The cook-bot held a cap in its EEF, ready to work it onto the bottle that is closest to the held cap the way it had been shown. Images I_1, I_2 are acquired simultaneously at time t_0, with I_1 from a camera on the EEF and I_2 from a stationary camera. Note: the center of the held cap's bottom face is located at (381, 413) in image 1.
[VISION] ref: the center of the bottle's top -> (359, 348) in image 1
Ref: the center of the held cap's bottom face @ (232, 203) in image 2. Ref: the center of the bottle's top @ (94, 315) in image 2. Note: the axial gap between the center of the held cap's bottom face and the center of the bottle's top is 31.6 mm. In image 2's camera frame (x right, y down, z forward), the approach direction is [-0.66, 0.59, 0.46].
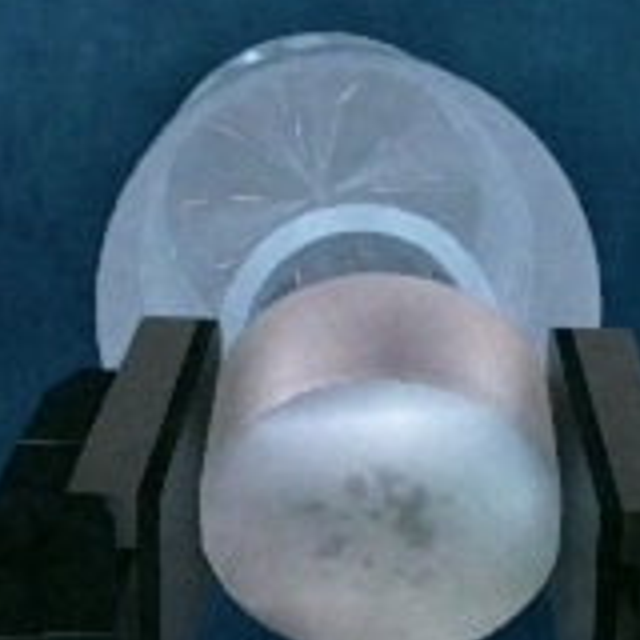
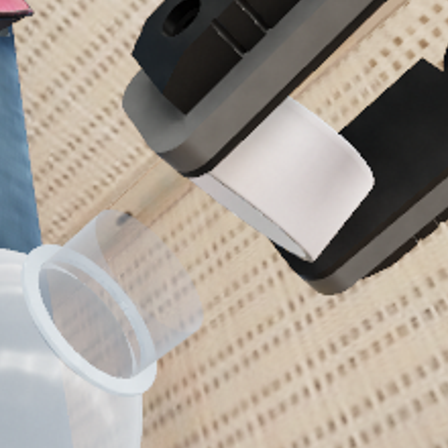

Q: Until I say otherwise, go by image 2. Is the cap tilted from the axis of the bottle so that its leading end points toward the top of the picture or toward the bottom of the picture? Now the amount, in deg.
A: 13 deg down
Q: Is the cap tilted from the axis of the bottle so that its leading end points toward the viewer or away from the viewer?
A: toward
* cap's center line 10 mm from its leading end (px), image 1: (380, 488)
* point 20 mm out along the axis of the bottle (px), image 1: (370, 390)
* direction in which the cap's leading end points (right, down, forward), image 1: [0.05, -0.43, 0.90]
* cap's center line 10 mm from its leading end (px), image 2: (272, 151)
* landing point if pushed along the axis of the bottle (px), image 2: (93, 317)
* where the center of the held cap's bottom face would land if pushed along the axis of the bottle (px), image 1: (362, 342)
